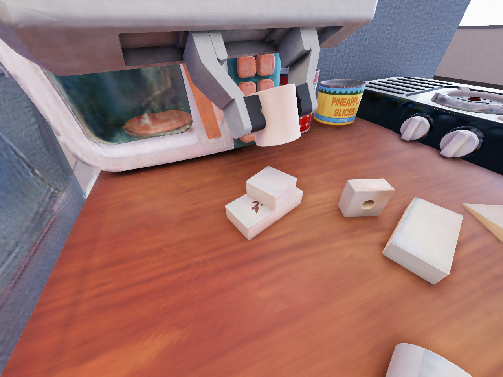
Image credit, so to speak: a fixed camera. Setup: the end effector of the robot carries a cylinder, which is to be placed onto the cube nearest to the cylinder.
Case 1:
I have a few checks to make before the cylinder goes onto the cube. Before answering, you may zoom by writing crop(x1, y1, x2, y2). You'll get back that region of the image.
crop(180, 70, 350, 240)
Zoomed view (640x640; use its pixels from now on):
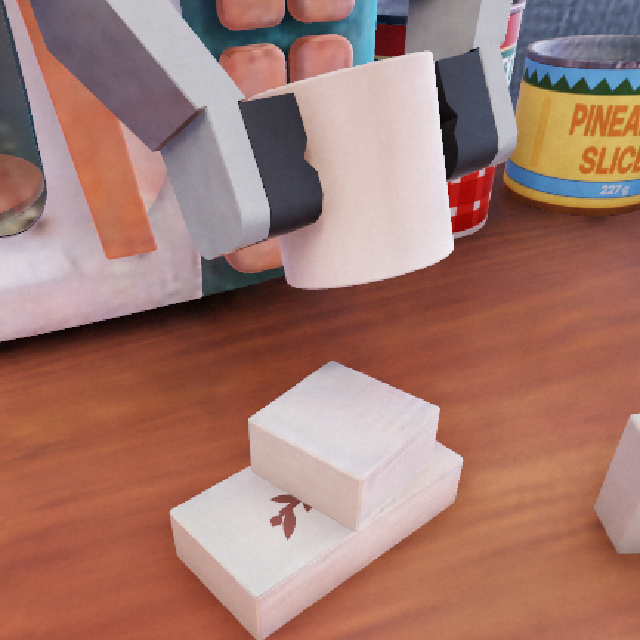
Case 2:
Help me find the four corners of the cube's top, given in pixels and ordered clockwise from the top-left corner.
(245, 418), (331, 358), (443, 406), (360, 480)
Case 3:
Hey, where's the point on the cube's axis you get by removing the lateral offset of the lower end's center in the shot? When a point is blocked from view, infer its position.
(352, 254)
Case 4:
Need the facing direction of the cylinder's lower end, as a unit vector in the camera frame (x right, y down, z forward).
[0.22, 0.89, 0.40]
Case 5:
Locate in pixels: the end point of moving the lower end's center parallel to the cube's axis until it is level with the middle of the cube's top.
(357, 424)
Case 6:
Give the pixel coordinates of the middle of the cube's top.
(344, 412)
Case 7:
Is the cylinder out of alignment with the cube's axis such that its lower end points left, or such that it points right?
Right
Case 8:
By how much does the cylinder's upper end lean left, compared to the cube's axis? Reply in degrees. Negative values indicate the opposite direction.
12.9
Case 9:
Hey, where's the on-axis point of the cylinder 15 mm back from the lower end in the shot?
(353, 174)
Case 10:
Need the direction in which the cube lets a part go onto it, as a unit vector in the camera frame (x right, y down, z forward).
[0.03, 0.76, 0.65]
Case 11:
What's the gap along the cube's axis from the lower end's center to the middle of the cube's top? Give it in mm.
35.6 mm
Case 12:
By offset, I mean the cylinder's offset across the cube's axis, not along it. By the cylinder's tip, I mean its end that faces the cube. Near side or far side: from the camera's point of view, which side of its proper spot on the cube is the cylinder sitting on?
Near side
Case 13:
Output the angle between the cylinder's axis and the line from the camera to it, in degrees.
78.9°
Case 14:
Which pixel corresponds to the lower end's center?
(368, 264)
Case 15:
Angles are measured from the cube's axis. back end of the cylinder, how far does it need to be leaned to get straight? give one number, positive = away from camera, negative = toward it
-14.3°
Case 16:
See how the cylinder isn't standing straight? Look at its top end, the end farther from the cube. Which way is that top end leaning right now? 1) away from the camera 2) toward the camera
1
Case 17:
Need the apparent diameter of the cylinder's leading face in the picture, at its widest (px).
170 px
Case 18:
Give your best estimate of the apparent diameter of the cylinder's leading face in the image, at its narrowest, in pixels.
33 px
